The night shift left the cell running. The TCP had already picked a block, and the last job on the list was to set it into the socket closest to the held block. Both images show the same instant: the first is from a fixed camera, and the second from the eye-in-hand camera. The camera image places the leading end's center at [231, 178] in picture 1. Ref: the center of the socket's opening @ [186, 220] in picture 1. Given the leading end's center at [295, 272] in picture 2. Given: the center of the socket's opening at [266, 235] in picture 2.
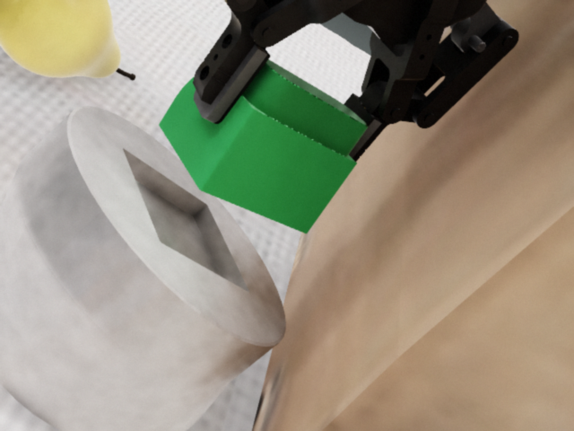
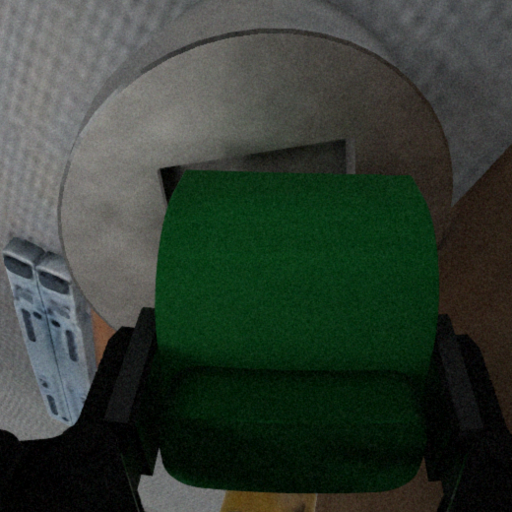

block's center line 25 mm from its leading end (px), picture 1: [261, 134]
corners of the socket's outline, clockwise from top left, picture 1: [122, 147], [207, 204], [250, 292], [160, 242]
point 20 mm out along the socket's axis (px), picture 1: [218, 193]
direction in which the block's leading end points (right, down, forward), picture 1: [-0.55, 0.79, 0.26]
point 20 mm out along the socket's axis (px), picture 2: [278, 272]
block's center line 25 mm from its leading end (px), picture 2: [295, 324]
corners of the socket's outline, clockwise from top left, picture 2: [156, 168], [354, 137], [355, 285], [191, 317]
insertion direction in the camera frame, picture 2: [-0.20, -0.40, 0.89]
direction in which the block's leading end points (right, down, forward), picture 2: [0.03, -0.29, 0.96]
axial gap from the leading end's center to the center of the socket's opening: 28 mm
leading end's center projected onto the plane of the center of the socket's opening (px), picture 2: [276, 220]
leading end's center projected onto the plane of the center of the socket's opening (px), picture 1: [188, 216]
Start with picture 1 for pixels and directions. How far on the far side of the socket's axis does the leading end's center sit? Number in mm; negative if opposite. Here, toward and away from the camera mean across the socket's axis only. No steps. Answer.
7
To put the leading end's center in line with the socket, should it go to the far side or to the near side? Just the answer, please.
near side
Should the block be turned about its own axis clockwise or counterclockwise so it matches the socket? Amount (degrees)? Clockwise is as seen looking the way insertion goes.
counterclockwise, 6°
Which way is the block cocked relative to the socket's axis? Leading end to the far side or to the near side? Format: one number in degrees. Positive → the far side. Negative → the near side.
3
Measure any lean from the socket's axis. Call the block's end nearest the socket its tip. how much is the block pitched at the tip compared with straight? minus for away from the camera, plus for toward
-3°
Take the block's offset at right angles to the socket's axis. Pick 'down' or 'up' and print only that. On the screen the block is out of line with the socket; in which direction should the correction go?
down
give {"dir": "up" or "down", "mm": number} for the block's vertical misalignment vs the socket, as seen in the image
{"dir": "up", "mm": 1}
